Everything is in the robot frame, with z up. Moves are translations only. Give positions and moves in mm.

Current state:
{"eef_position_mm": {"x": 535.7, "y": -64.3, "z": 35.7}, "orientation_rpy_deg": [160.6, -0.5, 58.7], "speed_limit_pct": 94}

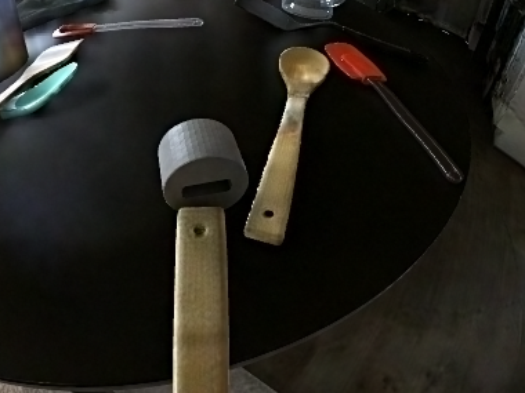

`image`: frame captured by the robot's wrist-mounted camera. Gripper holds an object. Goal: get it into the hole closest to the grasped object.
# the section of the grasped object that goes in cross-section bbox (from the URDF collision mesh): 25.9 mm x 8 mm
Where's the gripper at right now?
{"x": 535.7, "y": -64.3, "z": 35.7}
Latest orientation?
[160.6, -0.5, 58.7]
